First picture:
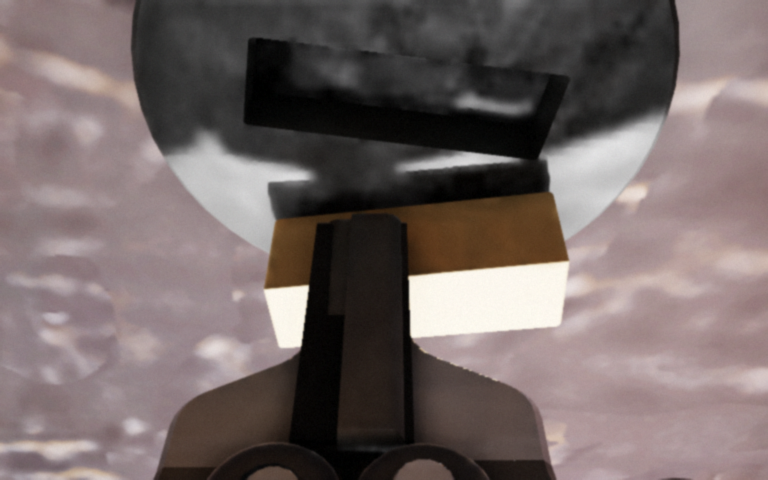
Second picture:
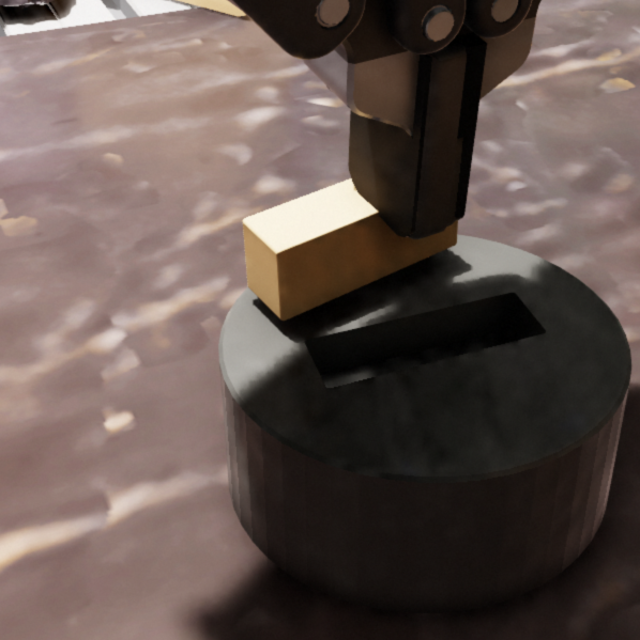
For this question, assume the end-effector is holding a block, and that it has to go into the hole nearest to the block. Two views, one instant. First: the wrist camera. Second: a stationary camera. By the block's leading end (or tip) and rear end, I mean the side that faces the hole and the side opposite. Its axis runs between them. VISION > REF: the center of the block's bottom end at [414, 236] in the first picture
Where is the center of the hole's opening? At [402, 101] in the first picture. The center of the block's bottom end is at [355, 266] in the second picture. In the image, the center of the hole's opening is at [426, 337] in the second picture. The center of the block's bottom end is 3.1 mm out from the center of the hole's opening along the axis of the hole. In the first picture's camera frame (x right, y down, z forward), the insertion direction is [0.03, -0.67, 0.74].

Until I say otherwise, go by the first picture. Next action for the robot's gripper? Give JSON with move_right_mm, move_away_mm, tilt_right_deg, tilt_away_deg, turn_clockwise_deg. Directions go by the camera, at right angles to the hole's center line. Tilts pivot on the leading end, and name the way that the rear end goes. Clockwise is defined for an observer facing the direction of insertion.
{"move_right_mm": -2.0, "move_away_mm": -22.1, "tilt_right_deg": -1, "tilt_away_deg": 0, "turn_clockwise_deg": 15}
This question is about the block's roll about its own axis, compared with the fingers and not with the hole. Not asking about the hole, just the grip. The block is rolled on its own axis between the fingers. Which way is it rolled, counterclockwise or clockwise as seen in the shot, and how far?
Counterclockwise, 7°
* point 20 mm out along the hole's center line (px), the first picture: [399, 193]
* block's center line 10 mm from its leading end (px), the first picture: [415, 283]
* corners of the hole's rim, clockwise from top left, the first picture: [244, 33], [571, 76], [543, 161], [243, 124]
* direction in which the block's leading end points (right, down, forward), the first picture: [0.01, -0.67, 0.74]
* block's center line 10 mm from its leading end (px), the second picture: [354, 221]
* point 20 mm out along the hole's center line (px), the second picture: [431, 242]
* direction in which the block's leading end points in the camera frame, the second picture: [-0.03, 0.80, 0.60]
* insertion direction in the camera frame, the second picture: [-0.05, 0.80, 0.59]
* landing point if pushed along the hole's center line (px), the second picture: [355, 279]
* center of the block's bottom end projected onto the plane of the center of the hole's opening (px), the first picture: [414, 223]
